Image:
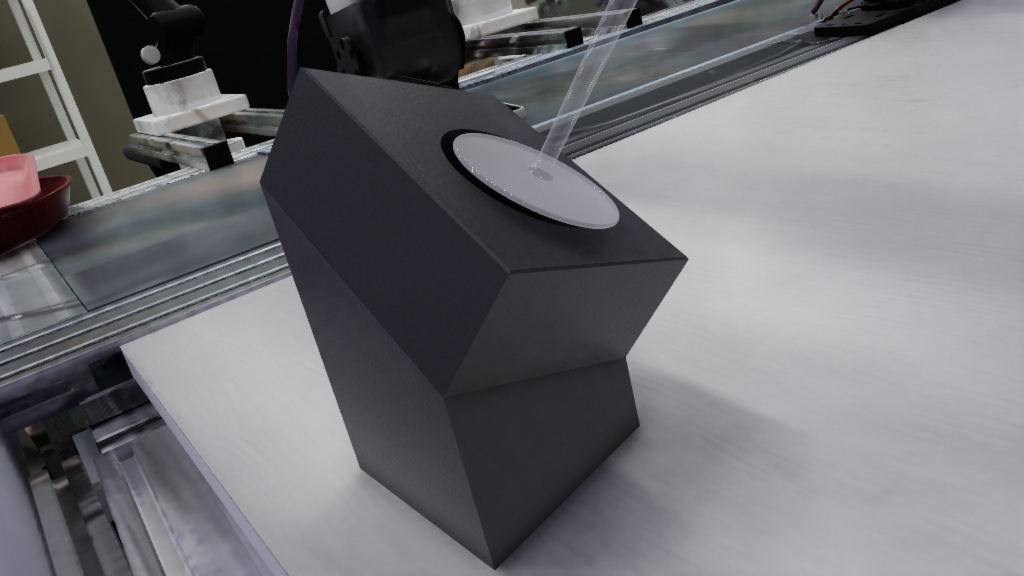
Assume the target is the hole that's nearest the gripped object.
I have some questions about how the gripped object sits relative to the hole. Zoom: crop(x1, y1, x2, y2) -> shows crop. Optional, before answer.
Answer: crop(360, 0, 710, 350)
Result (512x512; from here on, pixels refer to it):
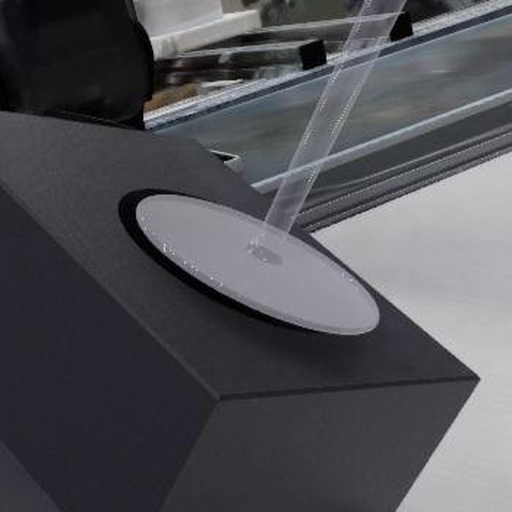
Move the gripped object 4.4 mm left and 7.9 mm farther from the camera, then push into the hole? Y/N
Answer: No. Tilt the gripped object's back end 3° closer to the camera, pivoting on its leading end. Then make that move, and guide it straight in.
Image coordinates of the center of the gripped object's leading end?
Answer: (257, 265)
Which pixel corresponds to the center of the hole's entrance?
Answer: (238, 257)
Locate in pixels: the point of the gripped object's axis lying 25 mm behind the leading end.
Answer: (309, 159)
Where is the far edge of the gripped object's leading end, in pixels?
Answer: (273, 233)
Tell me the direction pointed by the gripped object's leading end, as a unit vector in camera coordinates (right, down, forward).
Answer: [-0.41, 0.82, 0.40]
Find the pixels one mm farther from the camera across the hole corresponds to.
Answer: 1.6
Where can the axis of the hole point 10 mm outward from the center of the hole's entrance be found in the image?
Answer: (258, 219)
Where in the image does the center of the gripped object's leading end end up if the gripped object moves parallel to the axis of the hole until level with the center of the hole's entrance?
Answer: (250, 278)
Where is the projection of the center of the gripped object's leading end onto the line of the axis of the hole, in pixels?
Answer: (245, 244)
